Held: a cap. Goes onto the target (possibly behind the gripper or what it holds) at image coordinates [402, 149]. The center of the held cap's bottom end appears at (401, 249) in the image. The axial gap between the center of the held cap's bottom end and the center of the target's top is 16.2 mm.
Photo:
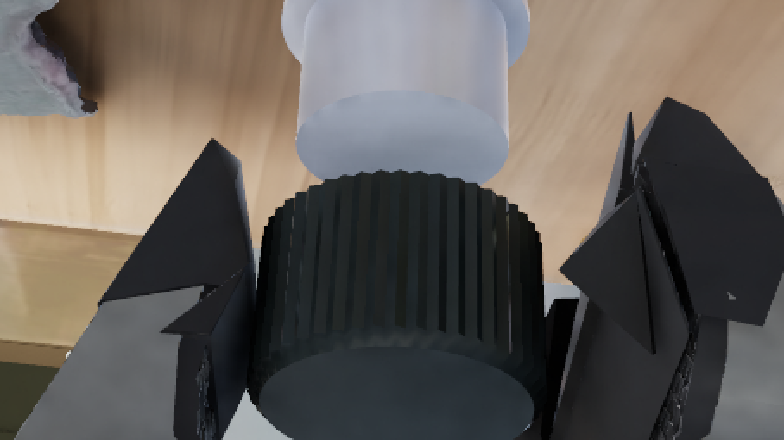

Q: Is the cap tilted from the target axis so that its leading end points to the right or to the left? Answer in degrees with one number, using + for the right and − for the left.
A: 0
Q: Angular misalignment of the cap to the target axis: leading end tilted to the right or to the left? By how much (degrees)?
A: 0 degrees
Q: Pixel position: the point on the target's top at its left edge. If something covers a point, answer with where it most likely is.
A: (295, 146)
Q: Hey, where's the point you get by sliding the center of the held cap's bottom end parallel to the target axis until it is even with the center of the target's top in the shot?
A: (404, 127)
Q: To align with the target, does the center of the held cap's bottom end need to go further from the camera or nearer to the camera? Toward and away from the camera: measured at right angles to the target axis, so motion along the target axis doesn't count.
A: Further
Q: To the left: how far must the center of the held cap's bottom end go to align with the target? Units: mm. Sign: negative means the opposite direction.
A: 0.3
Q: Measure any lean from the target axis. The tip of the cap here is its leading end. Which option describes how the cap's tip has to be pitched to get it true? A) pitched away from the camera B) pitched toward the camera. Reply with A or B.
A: B
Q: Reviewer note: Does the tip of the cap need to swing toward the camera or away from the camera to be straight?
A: The tip needs to swing 4° toward the camera.
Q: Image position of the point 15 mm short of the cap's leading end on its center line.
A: (397, 370)
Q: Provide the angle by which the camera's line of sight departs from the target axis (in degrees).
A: 59 degrees
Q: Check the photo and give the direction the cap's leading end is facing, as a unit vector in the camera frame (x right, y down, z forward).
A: [0.04, -0.81, 0.58]
